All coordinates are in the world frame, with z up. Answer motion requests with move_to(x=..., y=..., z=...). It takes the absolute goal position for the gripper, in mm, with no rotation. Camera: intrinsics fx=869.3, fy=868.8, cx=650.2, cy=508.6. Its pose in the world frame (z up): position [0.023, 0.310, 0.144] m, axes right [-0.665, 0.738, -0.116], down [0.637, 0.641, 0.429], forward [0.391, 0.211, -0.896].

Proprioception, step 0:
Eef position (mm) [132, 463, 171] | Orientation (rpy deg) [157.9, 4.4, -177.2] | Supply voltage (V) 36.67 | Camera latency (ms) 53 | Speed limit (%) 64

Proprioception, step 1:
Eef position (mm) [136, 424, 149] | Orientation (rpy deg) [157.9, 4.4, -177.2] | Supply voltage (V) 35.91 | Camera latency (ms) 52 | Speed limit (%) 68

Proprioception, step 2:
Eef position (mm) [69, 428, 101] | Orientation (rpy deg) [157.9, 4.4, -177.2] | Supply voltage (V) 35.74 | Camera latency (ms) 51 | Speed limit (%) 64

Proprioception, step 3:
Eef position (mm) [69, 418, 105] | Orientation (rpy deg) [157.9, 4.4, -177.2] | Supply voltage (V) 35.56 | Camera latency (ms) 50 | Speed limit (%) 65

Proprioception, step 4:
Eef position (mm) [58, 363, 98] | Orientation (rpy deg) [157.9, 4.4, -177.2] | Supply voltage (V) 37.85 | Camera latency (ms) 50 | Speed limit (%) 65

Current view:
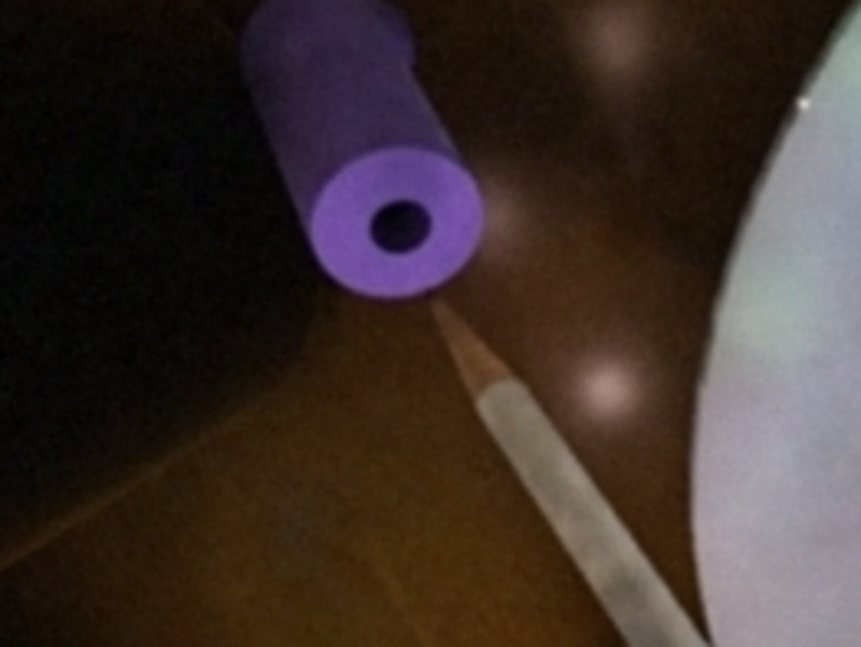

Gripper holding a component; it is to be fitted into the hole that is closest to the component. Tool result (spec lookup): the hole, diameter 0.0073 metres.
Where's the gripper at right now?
[58, 363, 98]
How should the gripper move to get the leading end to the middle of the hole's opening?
move_to(x=54, y=356, z=98)
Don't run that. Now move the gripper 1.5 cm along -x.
move_to(x=43, y=363, z=98)
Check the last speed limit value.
65%
